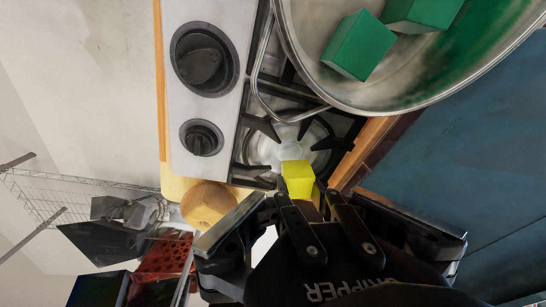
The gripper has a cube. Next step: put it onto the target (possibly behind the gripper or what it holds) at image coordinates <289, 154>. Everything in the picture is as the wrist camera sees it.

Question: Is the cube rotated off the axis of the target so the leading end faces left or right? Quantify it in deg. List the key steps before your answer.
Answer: Leading end at (294, 170)
20 mm back along its center line: (297, 182)
If it were straight, that would be at (297, 182)
The difference has a component of 0.4 px left
At about 0.97 px/mm, that's 0.4 / 0.97 = 0.4 mm
Its tail end leans asin(0.4 / 20) = 1° that way, so its leading end points right
Final answer: 1 degree right
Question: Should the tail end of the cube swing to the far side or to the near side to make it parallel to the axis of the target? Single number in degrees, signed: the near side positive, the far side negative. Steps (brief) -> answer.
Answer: Leading end at (294, 170)
20 mm back along its center line: (297, 182)
If it were straight, that would be at (297, 182)
The difference has a component of 0.2 px to the far side
At about 0.69 px/mm, that's 0.2 / 0.69 = 0.3 mm
Its tail end leans asin(0.3 / 20) = 1° that way, so its leading end points to the near side
Final answer: 1
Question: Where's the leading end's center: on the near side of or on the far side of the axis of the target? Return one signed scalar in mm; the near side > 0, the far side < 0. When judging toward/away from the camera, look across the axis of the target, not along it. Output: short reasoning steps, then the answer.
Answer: Leading end at (294, 170), target at (289, 154)
Gap along the axis ≈ 22.2 mm
Pushed straight on, it lands at (290, 158)
Its miss has a component of 4.7 px to the far side
Scale that way ≈ 0.65 px/mm
Offset = 4.7 / 0.65 = 7.2 mm
Final answer: -7.2
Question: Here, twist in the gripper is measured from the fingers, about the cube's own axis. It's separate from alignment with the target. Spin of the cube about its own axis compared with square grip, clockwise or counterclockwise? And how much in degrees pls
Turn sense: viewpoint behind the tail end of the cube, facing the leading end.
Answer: 1 degree counterclockwise
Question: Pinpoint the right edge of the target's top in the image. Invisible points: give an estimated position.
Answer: (301, 150)
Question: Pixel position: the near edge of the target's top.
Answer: (286, 144)
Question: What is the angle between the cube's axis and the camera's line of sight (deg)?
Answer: 42
